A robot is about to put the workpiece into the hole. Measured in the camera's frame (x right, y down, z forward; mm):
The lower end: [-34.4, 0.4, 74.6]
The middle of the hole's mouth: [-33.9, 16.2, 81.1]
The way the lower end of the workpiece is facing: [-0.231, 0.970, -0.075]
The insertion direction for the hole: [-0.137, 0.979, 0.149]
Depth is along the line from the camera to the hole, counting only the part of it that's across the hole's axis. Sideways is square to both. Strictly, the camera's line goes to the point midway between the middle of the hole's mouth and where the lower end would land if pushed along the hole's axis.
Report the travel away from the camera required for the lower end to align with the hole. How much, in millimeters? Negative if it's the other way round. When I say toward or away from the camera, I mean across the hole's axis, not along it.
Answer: 2.7
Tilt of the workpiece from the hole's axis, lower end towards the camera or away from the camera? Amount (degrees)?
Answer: 10 degrees towards
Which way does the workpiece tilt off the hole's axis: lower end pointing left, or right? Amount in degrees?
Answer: 10 degrees left
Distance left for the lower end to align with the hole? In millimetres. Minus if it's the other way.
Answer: -4.1
